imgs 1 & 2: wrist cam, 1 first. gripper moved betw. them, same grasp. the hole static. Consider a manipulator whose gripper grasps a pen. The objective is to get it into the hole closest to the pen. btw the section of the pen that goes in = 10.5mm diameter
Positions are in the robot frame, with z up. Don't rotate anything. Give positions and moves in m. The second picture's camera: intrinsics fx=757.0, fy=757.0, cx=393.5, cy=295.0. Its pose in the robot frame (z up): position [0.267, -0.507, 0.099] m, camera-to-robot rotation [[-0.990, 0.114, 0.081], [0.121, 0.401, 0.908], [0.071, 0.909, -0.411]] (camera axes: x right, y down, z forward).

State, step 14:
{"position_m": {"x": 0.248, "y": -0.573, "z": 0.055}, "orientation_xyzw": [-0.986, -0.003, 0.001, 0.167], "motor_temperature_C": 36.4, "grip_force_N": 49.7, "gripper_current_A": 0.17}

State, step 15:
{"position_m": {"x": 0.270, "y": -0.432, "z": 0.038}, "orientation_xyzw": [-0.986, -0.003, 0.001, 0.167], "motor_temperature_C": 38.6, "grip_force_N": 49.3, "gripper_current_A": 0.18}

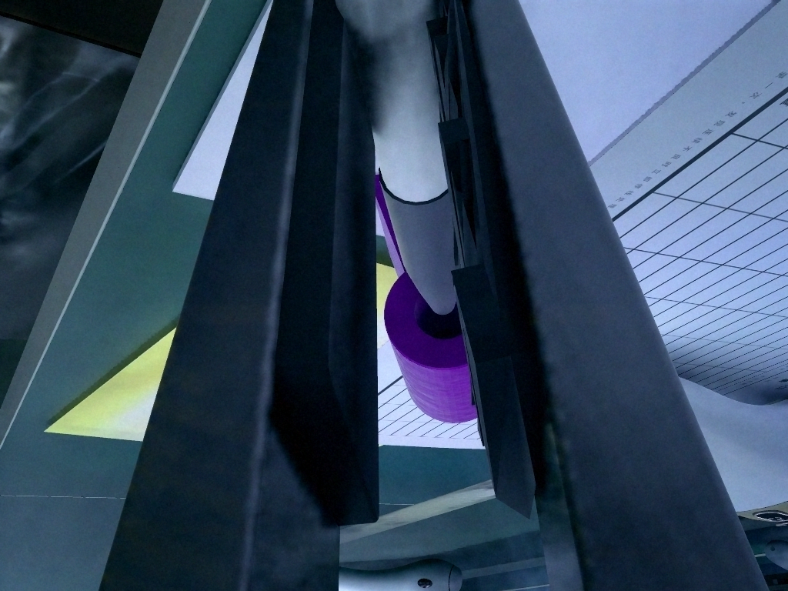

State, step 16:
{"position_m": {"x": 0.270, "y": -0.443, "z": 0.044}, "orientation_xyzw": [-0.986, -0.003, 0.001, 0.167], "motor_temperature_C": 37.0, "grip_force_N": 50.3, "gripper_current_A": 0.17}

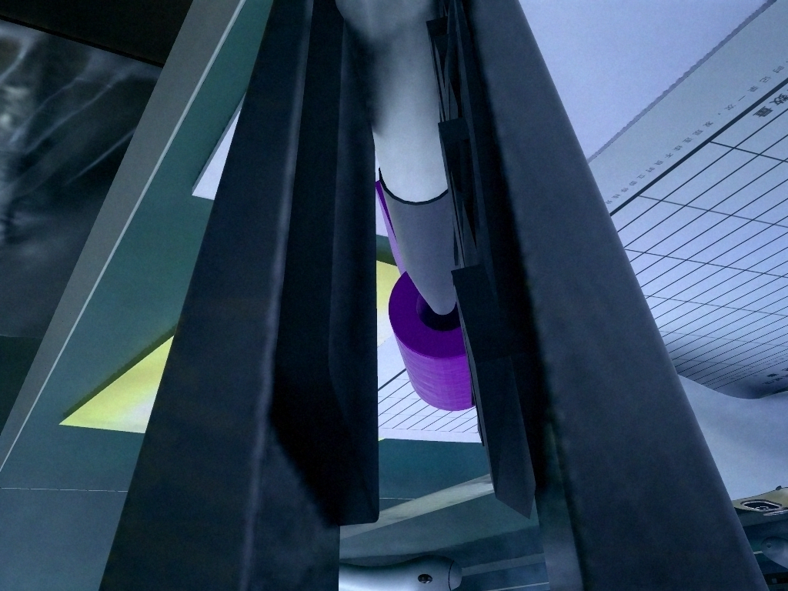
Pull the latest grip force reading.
50.3 N
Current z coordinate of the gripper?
0.044
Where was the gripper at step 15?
{"x": 0.270, "y": -0.432, "z": 0.038}
